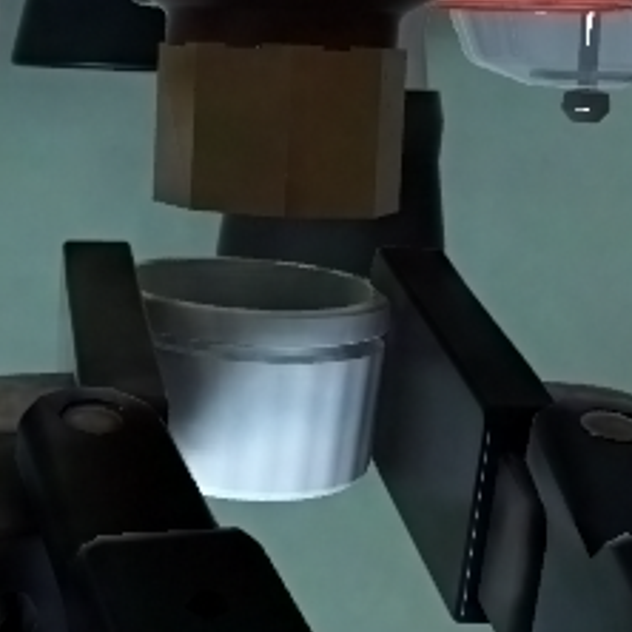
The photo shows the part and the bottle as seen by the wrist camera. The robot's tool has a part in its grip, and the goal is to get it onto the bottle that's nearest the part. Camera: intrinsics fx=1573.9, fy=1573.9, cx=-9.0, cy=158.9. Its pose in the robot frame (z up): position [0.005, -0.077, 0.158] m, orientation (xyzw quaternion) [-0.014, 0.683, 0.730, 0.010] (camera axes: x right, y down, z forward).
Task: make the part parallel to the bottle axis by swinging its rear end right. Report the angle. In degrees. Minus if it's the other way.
0.8
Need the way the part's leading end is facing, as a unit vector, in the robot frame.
[0.00, -0.06, -1.00]
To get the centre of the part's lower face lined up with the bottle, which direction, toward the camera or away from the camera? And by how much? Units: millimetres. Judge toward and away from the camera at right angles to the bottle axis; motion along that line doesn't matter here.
Hard to tell from this view: somewhere between 12 mm toward and 2 mm away. I'd look again from closer, or from another side.
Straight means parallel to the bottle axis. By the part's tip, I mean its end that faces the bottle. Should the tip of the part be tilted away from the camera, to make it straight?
Yes
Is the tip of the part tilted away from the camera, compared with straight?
No
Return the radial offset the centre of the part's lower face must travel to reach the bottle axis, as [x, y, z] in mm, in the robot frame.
[-1.7, -4.5, 0.0]
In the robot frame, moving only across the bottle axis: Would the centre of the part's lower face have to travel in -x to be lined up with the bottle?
yes
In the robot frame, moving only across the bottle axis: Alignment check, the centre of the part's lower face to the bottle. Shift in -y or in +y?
-y
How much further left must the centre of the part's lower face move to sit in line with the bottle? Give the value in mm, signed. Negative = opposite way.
-2
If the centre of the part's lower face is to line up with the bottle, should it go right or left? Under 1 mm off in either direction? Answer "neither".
right
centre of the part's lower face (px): (247, 282)
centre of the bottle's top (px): (274, 205)
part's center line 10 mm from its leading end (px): (241, 375)
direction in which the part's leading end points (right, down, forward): [0.04, -0.99, -0.13]
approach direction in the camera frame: [0.03, -1.00, -0.07]
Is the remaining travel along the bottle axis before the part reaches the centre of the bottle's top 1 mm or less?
no
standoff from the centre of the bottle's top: 9 mm
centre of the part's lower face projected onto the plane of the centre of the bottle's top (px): (250, 201)
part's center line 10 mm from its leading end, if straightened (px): (242, 376)
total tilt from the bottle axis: 3.4 degrees
